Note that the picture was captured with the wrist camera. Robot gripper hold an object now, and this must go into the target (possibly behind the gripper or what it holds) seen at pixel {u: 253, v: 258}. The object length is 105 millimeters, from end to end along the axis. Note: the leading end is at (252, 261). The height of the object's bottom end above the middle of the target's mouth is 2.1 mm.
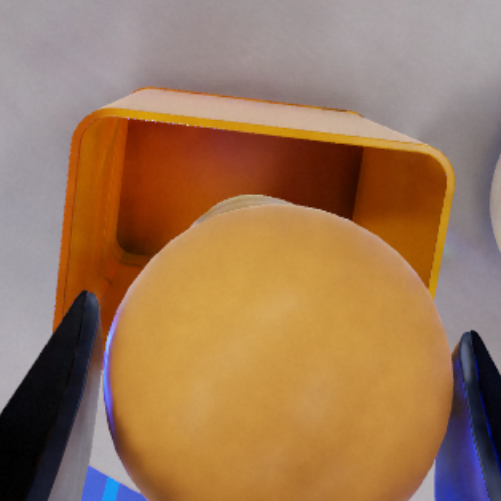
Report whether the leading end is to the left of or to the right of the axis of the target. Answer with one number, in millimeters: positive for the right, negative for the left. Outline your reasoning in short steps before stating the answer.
Leading end at (252, 261), target at (253, 258)
Gap along the axis ≈ 2.1 mm
Pushed straight in, it lands at (251, 259)
Its miss has a component of 1.2 px to the left
Scale that way ≈ 4.45 px/mm
Offset = 1.2 / 4.45 = 0.3 mm
Answer: -0.3
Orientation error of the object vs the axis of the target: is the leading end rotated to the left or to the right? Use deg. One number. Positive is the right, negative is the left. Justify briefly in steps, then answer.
Leading end at (252, 261)
50 mm back along its center line: (264, 315)
If it were straight, that would be at (263, 330)
The difference has a component of 0.9 px to the right
At about 5.99 px/mm, that's 0.9 / 5.99 = 0.2 mm
Its tail end leans asin(0.2 / 50) = 0° that way
Answer: 0
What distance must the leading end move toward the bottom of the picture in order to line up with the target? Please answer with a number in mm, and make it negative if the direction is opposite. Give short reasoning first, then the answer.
Leading end at (252, 261), target at (253, 258)
Gap along the axis ≈ 2.1 mm
Pushed straight in, it lands at (251, 259)
Its miss has a component of 1.1 px toward the bottom of the picture
Scale that way ≈ 4.33 px/mm
Offset = 1.1 / 4.33 = 0.3 mm
Answer: -0.3
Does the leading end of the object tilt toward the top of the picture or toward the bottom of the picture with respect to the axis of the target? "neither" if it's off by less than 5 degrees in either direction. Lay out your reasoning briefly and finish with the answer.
Leading end at (252, 261)
50 mm back along its center line: (264, 315)
If it were straight, that would be at (263, 330)
The difference has a component of 14.5 px toward the top of the picture
At about 5.76 px/mm, that's 14.5 / 5.76 = 2.5 mm
Its tail end leans asin(2.5 / 50) = 3° that way, so its leading end points toward the bottom of the picture
Answer: neither
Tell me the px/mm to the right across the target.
4.4
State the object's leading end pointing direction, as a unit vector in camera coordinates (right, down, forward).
[-0.07, -0.15, 0.99]
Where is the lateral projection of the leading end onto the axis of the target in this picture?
(253, 260)
